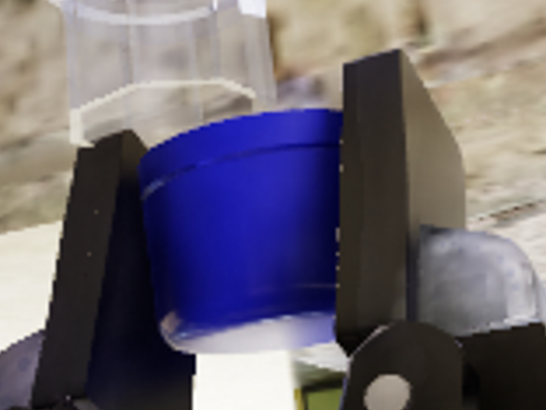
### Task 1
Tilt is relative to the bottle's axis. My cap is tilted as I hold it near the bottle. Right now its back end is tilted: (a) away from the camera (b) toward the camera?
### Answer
a
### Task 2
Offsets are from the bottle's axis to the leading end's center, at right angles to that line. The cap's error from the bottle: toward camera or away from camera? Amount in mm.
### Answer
Away from camera, 5.4 mm.
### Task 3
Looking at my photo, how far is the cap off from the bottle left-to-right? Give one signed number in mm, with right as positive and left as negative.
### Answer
+10.8 mm
